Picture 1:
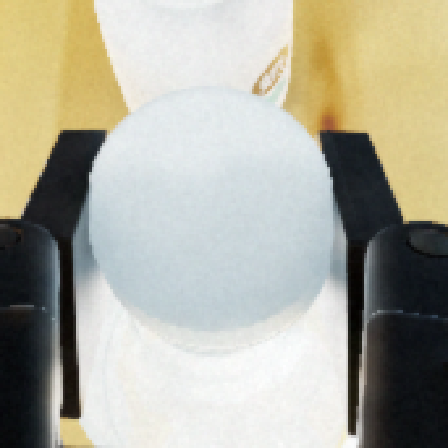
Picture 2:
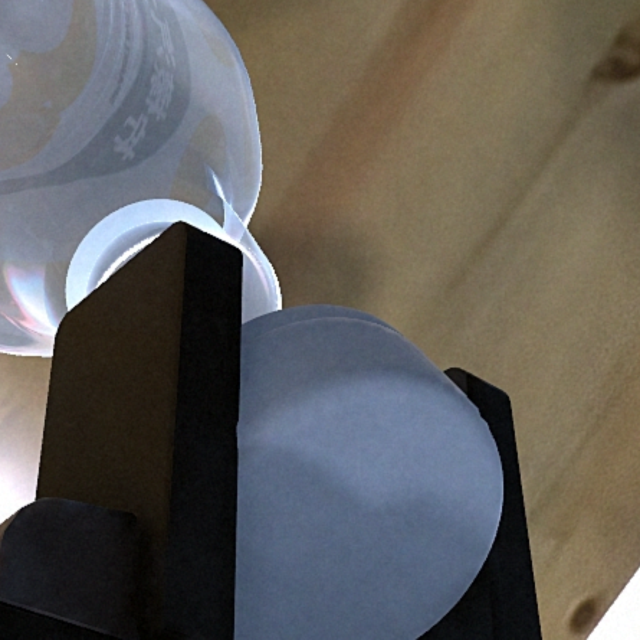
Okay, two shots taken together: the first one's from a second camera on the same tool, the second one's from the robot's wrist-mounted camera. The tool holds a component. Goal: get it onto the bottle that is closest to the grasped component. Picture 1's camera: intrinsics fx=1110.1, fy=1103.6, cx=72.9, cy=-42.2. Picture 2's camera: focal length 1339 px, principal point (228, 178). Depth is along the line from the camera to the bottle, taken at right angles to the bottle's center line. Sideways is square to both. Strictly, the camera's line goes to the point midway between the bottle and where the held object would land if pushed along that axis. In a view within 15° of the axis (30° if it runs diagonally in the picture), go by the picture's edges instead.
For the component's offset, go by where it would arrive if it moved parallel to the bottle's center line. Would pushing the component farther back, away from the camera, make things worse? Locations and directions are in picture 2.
Yes

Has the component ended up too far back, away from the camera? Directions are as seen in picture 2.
Yes

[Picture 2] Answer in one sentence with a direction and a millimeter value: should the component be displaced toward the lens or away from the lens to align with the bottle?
It should be displaced 1.7 mm toward the lens.

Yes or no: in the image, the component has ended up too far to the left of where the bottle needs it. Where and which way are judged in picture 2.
No

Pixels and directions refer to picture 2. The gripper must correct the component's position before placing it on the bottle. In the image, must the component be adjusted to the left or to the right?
To the left
